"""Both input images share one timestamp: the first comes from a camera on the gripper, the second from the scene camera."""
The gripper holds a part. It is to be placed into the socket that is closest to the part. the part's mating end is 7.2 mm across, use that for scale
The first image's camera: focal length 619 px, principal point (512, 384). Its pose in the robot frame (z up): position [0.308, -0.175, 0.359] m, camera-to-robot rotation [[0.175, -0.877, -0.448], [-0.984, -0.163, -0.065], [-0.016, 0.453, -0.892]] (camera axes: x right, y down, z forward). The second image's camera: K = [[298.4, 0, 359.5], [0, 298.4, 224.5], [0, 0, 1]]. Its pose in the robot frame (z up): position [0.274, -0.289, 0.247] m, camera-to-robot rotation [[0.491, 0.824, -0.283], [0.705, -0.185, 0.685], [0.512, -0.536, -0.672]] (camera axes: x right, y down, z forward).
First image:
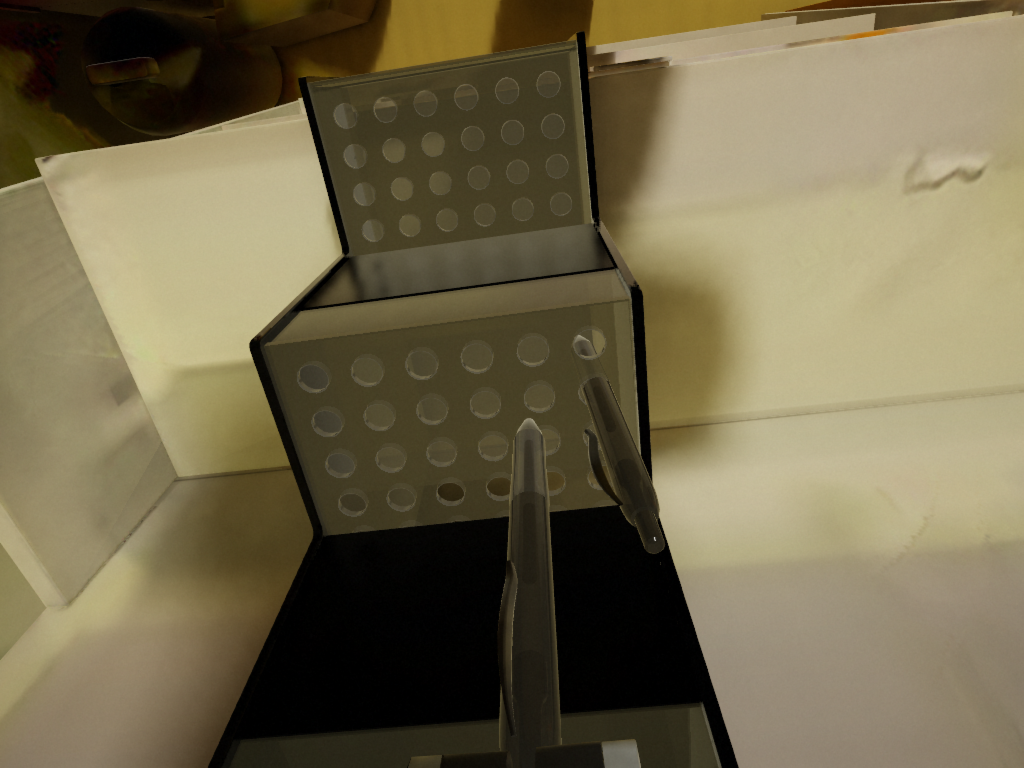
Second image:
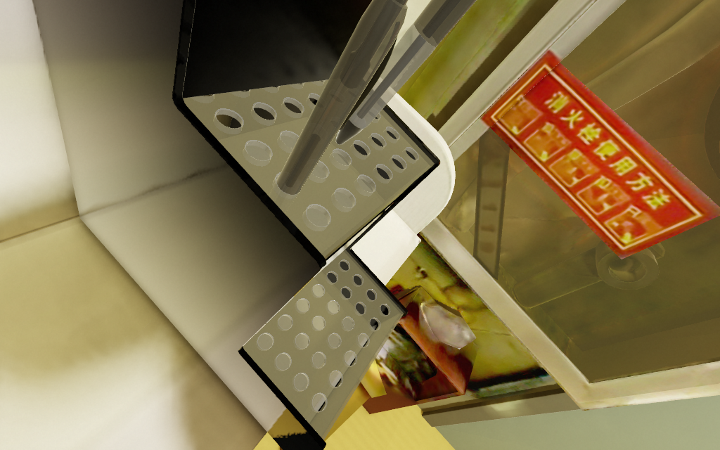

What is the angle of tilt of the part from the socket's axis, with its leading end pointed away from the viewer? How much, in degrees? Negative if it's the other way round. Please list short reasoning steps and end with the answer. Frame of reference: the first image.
If it were straight, the part would be seen about 30° from end-on
It's seen about 25° from end-on
Its rear end leans 30 - 25 = 5° toward the viewer, so its leading end points away from the viewer
=> 5
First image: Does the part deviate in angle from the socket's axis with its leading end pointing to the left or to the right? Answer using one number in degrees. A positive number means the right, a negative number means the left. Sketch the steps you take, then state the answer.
Leading end at (529, 421)
50 mm back along its center line: (529, 498)
If it were straight, that would be at (530, 512)
The difference has a component of 0.7 px to the left
At about 3.61 px/mm, that's 0.7 / 3.61 = 0.2 mm
Its rear end leans asin(0.2 / 50) = 0° that way
=> 0
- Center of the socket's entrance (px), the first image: (539, 398)
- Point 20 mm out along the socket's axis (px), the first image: (540, 426)
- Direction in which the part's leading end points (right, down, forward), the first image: [0.02, -0.36, 0.93]
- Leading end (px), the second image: (338, 142)
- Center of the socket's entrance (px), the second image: (318, 168)
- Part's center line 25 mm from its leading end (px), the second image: (371, 101)
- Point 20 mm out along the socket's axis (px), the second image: (337, 138)
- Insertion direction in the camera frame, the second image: [-0.51, 0.54, 0.67]
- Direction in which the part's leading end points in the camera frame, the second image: [-0.57, 0.46, 0.68]
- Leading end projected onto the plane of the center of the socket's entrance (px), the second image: (323, 166)
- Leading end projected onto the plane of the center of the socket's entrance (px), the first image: (528, 400)
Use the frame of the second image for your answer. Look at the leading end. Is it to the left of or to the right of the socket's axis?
Right
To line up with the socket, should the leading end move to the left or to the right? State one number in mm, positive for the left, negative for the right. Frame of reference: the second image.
1.3
